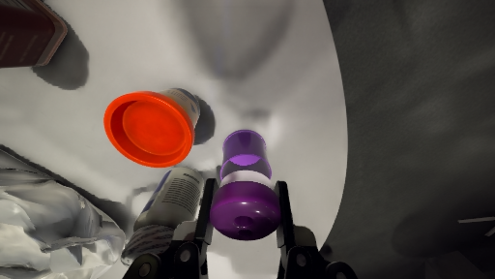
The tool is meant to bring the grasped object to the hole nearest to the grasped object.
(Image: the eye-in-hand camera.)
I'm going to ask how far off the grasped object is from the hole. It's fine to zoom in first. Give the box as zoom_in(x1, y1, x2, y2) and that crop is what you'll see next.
zoom_in(200, 120, 310, 230)
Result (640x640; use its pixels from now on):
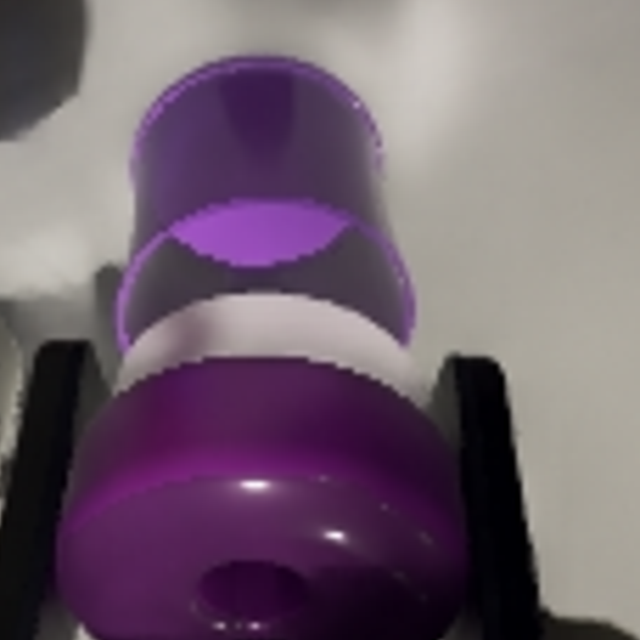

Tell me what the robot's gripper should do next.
Swing the grasped object's rear end 5° right and 5° closer to the camera, pivoting on its leading end. Then slide it straight in.
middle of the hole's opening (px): [266, 322]
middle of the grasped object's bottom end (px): [268, 403]
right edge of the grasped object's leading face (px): [422, 404]
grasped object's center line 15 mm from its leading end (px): [264, 510]
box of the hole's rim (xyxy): [125, 205, 406, 423]
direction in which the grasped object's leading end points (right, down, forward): [0.03, -0.56, 0.83]
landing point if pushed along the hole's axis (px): [264, 321]
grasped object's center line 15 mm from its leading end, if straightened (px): [274, 502]
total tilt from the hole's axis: 7°
